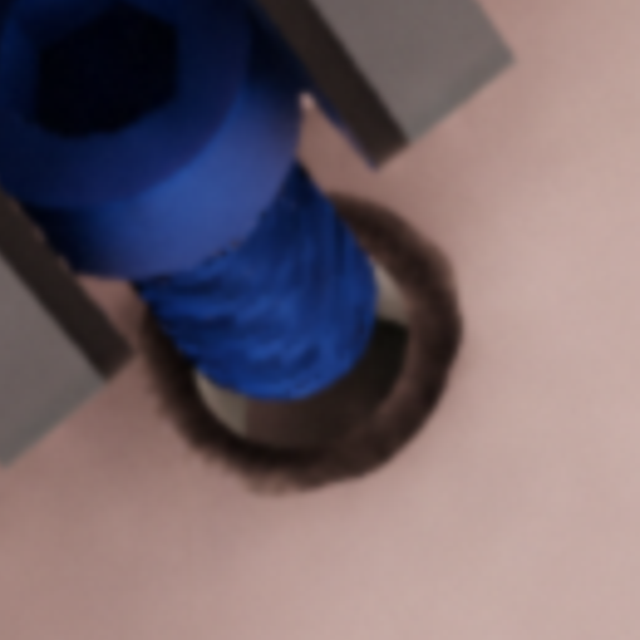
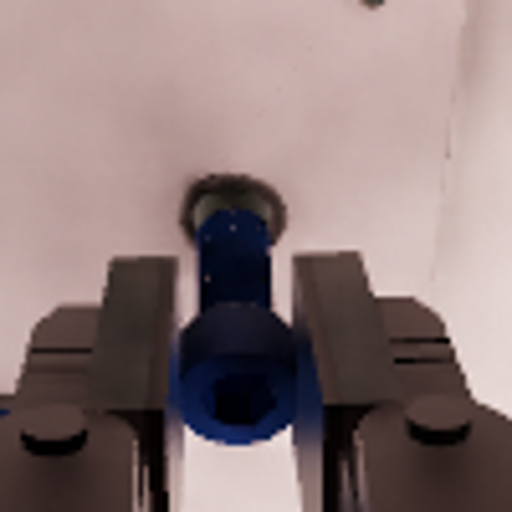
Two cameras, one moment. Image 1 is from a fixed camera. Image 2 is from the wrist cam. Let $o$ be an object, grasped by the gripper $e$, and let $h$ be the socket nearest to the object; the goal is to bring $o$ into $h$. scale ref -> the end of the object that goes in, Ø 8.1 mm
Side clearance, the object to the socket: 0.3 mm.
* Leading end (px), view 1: [277, 306]
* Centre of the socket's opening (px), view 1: [299, 341]
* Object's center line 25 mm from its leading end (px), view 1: [108, 79]
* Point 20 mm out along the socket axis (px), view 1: [186, 173]
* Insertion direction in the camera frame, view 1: [0.22, 0.31, 0.92]
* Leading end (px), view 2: [232, 234]
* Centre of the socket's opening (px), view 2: [231, 218]
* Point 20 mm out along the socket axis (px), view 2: [238, 334]
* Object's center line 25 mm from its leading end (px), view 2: [238, 381]
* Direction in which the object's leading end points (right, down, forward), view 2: [-0.01, -0.51, 0.86]
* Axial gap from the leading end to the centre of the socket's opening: 3.5 mm
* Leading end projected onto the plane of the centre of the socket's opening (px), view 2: [231, 215]
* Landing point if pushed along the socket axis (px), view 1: [296, 334]

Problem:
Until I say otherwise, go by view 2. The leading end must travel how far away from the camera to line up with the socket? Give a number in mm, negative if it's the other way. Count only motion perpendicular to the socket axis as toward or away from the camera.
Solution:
0.3

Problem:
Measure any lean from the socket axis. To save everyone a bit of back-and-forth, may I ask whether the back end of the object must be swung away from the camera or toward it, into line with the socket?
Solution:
Away

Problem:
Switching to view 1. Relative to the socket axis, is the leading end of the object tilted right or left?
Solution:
Right

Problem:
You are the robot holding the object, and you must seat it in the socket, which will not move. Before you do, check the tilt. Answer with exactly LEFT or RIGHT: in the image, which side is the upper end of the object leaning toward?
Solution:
LEFT
